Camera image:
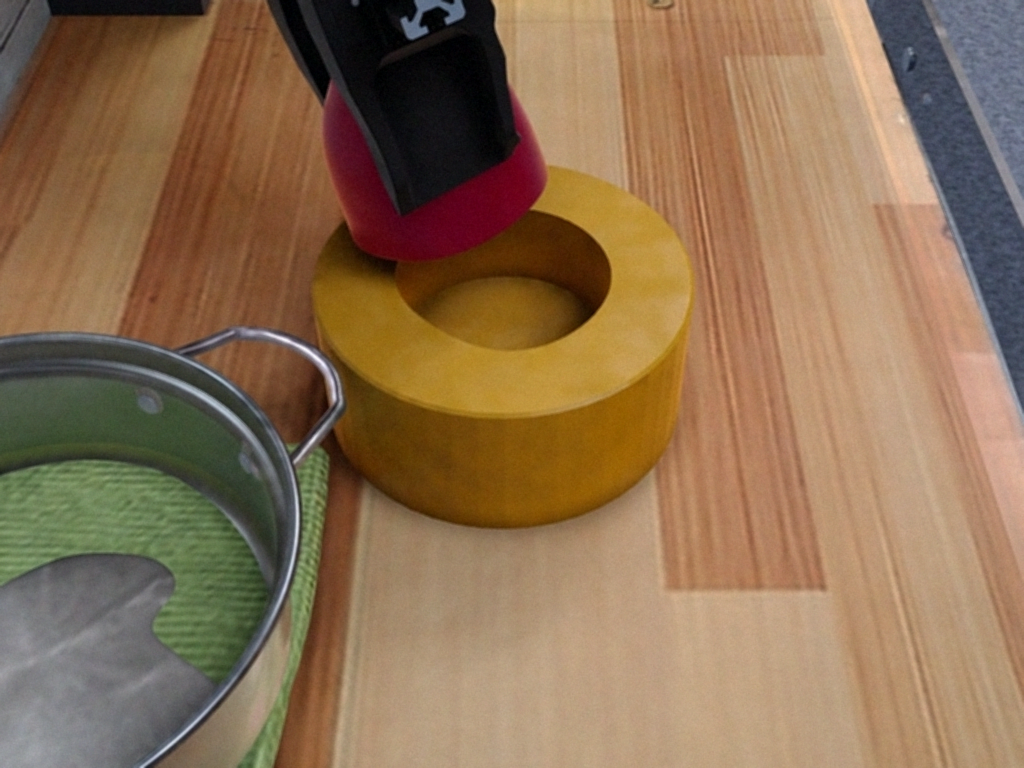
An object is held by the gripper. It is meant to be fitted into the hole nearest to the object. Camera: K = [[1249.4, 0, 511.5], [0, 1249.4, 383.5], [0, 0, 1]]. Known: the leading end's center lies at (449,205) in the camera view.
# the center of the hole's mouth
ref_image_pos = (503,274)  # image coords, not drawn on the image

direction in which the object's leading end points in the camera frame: [0.31, 0.76, 0.57]
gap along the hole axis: 8 mm
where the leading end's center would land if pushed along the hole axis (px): (451,234)
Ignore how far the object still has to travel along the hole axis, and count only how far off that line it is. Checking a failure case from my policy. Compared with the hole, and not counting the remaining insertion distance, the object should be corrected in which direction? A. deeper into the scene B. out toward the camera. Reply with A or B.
B
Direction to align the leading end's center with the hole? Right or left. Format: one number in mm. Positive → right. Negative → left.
10
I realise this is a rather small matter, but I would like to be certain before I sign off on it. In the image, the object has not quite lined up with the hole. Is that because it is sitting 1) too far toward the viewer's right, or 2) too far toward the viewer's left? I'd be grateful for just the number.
2
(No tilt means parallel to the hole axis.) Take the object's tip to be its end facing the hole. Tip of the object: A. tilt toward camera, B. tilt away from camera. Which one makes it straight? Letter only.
B
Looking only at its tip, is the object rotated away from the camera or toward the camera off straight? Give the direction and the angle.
Toward the camera, 11°
